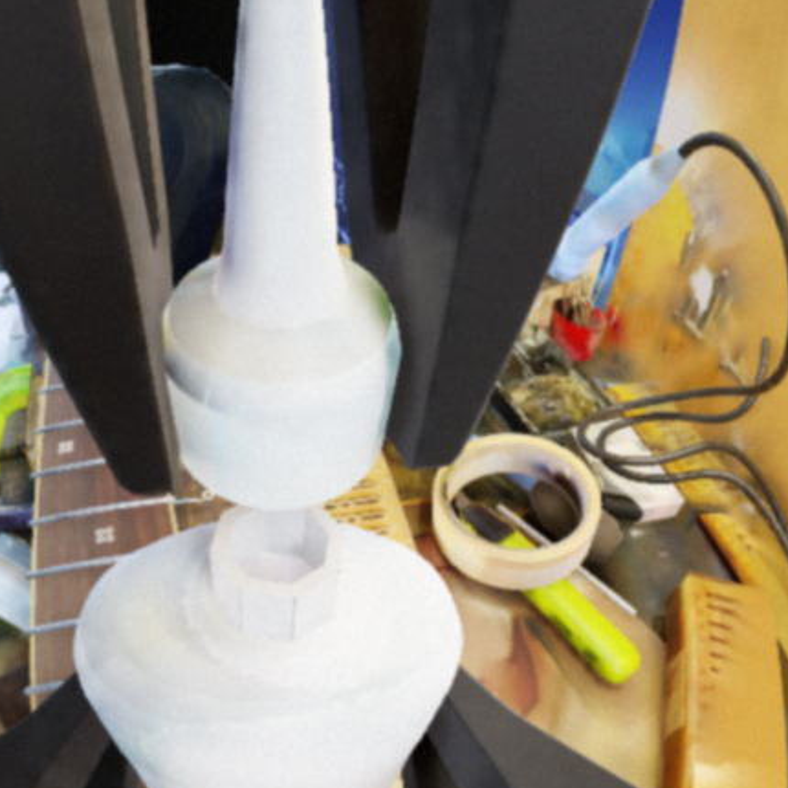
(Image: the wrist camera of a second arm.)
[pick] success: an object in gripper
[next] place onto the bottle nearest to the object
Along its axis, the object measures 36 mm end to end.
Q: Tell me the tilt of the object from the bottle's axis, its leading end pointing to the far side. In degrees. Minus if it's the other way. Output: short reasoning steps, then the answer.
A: Leading end at (278, 421)
20 mm back along its center line: (280, 187)
If it were straight, that would be at (281, 169)
The difference has a component of 14.9 px to the near side
At about 5.54 px/mm, that's 14.9 / 5.54 = 2.7 mm
Its top leans asin(2.7 / 20) = 8° that way, so its leading end points to the far side
Final answer: 8
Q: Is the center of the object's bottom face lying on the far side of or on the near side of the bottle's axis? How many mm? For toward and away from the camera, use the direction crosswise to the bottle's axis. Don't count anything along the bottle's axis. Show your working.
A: Leading end at (278, 421), bottle at (278, 541)
Gap along the axis ≈ 12.5 mm
Pushed straight on, it lands at (276, 523)
Its miss has a component of 18.6 px to the far side
Scale that way ≈ 8.63 px/mm
Offset = 18.6 / 8.63 = 2.2 mm
Final answer: 2.2 mm to the far side
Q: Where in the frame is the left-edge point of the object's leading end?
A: (173, 419)
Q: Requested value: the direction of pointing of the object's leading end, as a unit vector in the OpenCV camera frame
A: [0.01, 0.60, 0.80]
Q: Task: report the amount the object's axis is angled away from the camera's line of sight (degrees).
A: 41
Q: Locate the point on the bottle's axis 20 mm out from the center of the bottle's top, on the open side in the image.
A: (281, 358)
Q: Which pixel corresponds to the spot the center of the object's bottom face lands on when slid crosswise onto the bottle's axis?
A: (280, 440)
